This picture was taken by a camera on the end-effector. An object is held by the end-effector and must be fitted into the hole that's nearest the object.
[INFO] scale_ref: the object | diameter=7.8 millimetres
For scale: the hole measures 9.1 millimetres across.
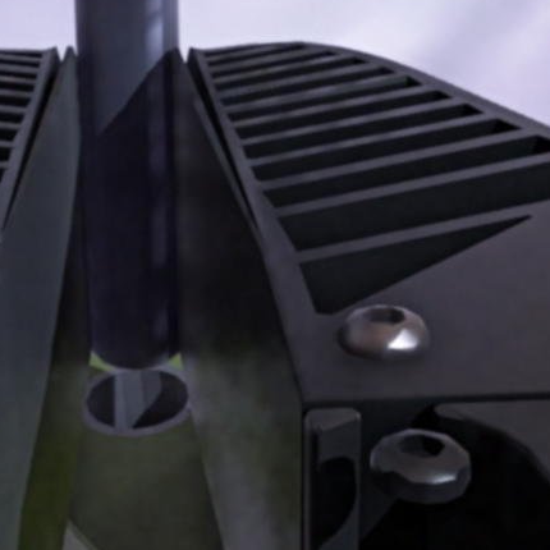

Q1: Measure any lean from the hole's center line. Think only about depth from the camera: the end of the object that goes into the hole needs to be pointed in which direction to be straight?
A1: Away from the camera
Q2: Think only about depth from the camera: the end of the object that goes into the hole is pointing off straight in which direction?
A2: Toward the camera
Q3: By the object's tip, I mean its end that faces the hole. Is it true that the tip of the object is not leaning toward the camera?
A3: No
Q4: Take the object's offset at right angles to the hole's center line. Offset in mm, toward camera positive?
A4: 4.5 mm
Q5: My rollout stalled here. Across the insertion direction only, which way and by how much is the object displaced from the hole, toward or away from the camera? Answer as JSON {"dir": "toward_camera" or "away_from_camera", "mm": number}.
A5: {"dir": "toward_camera", "mm": 4.5}
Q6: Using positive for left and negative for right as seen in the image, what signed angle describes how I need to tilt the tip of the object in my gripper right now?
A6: -5°
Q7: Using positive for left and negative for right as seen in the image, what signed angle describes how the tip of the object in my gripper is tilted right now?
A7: 5°
